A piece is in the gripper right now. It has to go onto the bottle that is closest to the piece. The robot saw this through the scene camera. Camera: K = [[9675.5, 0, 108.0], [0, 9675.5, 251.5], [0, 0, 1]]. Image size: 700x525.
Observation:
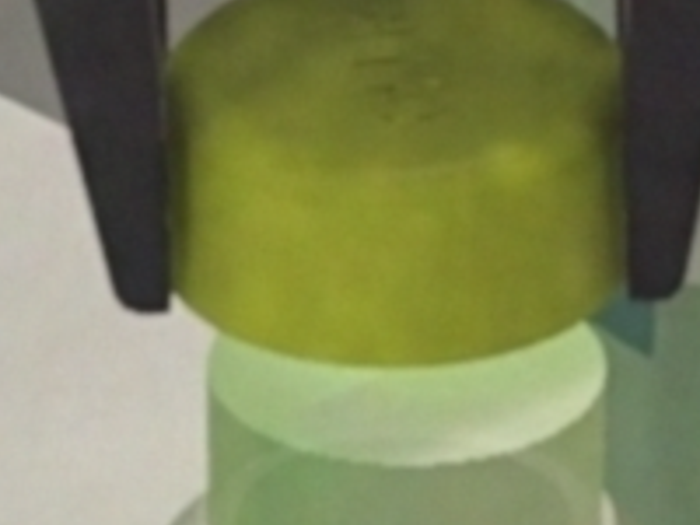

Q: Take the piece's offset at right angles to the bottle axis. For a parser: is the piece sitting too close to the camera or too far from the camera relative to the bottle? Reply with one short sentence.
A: It is too far from the camera.
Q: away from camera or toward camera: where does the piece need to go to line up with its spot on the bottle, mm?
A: toward camera, 2.0 mm
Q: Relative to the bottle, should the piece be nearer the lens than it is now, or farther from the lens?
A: Nearer
